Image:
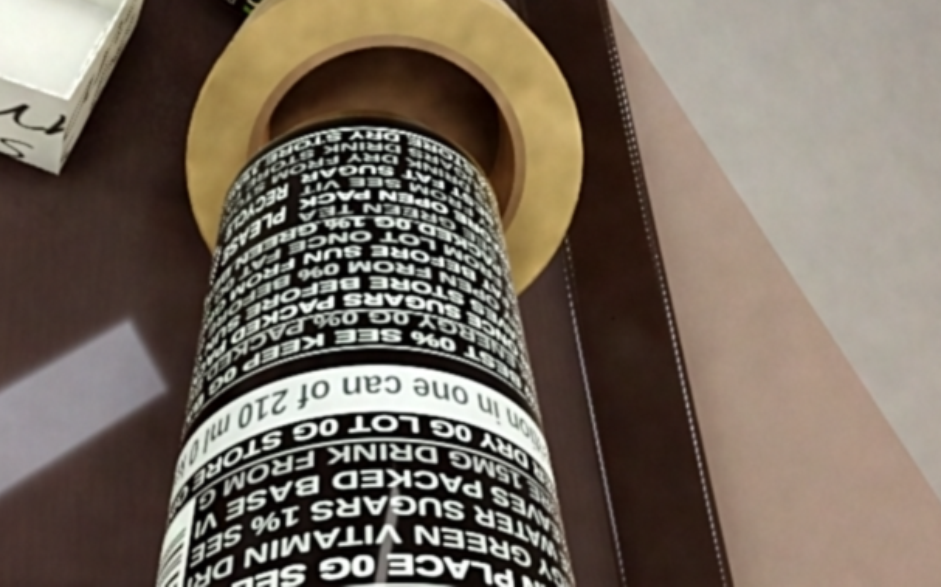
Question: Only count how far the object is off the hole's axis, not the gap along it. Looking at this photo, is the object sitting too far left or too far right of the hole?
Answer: It's sitting too far left.
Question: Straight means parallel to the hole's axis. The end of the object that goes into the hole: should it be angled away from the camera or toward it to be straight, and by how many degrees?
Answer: Away from the camera, 19°
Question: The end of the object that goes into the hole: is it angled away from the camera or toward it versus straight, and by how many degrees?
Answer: Toward the camera, 19°
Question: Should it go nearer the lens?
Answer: Yes
